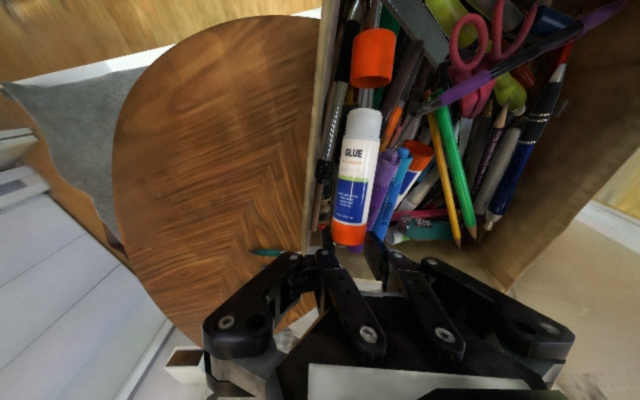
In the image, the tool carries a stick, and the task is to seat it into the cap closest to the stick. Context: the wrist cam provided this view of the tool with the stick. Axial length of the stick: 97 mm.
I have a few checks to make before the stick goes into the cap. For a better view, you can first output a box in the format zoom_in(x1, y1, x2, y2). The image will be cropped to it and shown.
zoom_in(260, 0, 490, 230)
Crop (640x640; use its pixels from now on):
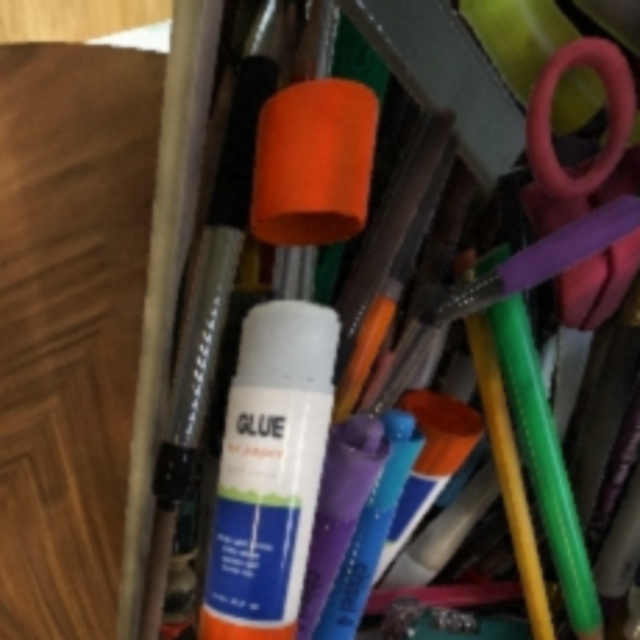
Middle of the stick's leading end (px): (293, 310)
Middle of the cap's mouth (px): (306, 230)
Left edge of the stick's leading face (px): (248, 309)
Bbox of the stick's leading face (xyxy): [249, 299, 338, 321]
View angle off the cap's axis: 73°
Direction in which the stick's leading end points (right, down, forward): [0.09, -0.98, -0.20]
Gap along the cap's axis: 19.0 mm
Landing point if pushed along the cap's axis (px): (299, 227)
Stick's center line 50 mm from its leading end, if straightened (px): (277, 507)

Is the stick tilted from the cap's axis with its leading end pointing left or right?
Right

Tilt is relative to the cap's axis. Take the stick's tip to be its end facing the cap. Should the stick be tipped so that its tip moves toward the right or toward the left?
Its tip should move toward the left.

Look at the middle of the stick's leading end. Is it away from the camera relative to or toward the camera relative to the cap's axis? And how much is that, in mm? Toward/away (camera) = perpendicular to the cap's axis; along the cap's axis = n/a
Toward, 2.5 mm

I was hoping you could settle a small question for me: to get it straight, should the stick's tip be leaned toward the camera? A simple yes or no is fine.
Yes

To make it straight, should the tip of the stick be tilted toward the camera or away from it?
The tip should be tilted 3° toward the camera.
